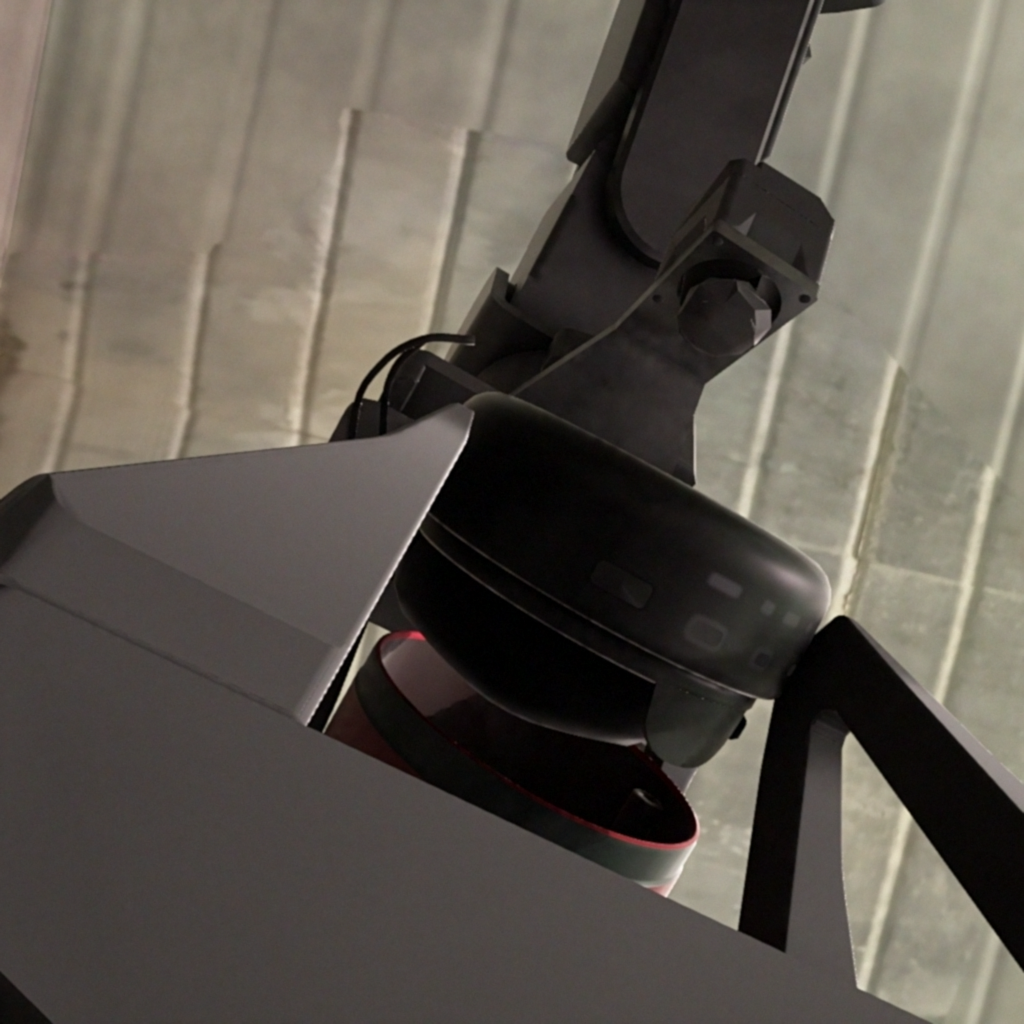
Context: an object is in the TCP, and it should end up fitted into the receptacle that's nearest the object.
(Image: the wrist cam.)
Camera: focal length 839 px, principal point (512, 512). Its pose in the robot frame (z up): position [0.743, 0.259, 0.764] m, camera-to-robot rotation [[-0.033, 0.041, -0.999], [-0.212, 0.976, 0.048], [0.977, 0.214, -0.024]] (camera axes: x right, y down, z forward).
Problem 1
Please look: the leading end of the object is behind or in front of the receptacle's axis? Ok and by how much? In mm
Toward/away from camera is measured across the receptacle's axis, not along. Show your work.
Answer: Leading end at (507, 685), receptacle at (538, 726)
Gap along the axis ≈ 6.4 mm
Pushed straight in, it lands at (489, 718)
Its miss has a component of 18.2 px toward the viewer
Scale that way ≈ 1.66 px/mm
Offset = 18.2 / 1.66 = 11.0 mm
Answer: 11.0 mm in front
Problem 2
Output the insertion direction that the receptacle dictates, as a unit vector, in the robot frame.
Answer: [-0.02, 0.96, -0.29]
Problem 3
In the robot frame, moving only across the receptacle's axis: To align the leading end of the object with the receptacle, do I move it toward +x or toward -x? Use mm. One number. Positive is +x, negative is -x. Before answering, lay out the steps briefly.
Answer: Move to the right ≈ 8.0 mm, along [0.12, 0.29, 0.95]
Move away from the viewer ≈ 10.9 mm, along [-0.99, 0.01, 0.12]
x: 8.0 × 0.12 + 10.9 × -0.99 = -9.8 mm
Answer: -9.8
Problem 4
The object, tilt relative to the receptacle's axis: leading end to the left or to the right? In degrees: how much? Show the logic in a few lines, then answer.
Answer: Leading end at (507, 685)
30 mm back along its center line: (595, 528)
If it were straight, that would be at (596, 529)
The difference has a component of 1.4 px to the left
At about 6.11 px/mm, that's 1.4 / 6.11 = 0.2 mm
Its tail end leans asin(0.2 / 30) = 0° that way
Answer: 0°
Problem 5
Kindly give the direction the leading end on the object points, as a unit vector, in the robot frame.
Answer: [-0.02, 0.96, -0.28]
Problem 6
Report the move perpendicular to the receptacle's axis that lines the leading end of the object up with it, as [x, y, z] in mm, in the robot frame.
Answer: [-9.9, 2.5, 8.9]
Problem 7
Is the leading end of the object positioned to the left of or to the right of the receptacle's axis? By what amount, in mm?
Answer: 8.0 mm left
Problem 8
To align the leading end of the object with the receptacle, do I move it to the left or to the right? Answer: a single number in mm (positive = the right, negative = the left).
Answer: +8.0
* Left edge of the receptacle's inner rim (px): (389, 636)
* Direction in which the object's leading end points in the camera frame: [-0.48, 0.87, 0.08]
